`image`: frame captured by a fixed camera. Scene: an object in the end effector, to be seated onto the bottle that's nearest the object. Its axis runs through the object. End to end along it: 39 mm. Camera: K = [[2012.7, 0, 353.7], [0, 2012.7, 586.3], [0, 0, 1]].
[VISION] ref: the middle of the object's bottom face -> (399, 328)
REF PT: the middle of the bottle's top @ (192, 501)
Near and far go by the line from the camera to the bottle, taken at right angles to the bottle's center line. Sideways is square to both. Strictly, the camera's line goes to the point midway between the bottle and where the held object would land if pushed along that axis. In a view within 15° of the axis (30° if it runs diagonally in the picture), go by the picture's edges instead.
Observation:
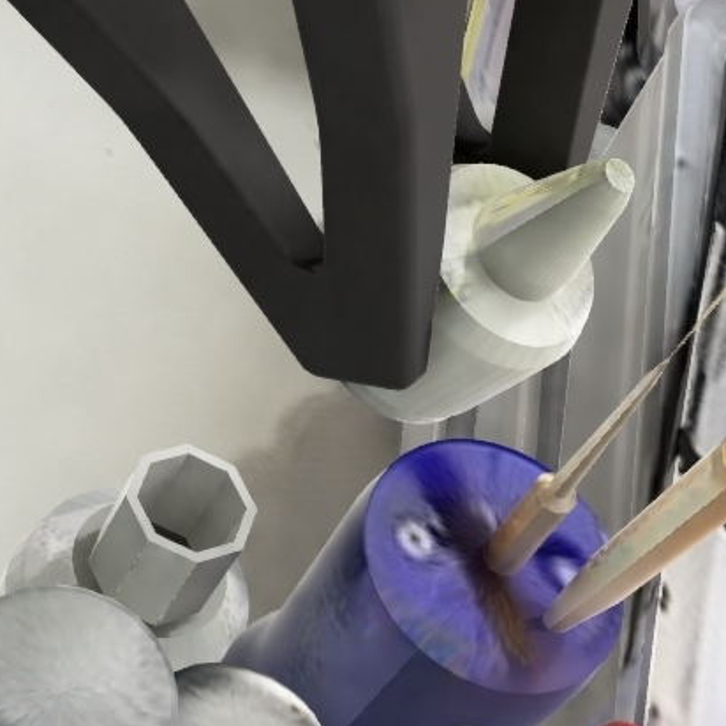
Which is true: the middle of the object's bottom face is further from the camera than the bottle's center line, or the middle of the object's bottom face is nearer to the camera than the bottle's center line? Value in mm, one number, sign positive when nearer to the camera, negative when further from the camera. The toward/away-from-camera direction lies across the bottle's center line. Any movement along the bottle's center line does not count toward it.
4.8

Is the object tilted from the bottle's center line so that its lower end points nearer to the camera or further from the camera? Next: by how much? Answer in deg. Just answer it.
5° further

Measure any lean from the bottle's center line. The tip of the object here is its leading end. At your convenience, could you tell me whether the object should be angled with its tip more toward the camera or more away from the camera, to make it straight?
Toward

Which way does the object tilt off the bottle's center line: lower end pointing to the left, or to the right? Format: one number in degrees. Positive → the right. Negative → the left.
-14

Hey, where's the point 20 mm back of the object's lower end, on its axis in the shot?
(507, 257)

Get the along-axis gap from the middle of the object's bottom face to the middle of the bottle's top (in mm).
54.5

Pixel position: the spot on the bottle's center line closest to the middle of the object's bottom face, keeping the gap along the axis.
(346, 255)

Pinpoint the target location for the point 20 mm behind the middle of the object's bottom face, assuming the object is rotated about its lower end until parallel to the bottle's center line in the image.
(477, 216)

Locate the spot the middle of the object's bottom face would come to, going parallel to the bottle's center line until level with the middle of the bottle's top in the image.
(235, 565)
